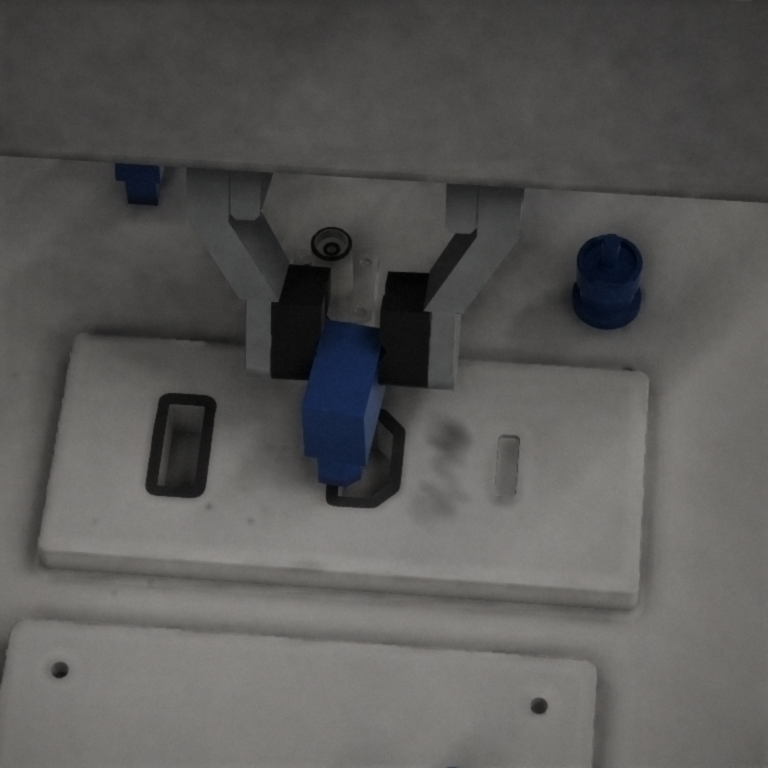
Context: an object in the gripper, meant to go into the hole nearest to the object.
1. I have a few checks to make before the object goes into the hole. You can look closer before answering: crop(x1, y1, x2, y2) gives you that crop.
crop(220, 350, 410, 540)
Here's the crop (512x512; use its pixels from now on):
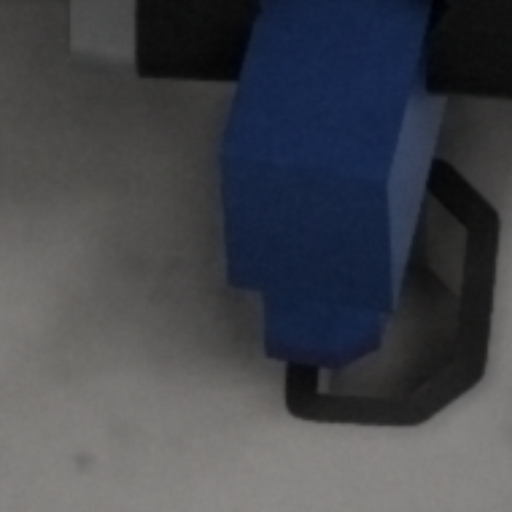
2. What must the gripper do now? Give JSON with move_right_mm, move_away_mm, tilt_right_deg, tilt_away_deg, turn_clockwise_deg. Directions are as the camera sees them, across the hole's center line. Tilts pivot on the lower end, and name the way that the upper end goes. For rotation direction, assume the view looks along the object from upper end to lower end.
{"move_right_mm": 3.5, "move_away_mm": 0.3, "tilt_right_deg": 0, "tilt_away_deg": -4, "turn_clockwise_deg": 0}
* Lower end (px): (345, 268)
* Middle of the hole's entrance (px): (394, 288)
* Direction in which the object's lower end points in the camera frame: [0.01, 0.59, 0.81]
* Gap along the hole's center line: 0.0034 m
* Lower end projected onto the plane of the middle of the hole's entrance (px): (346, 292)
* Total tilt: 4°
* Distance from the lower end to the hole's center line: 0.0035 m
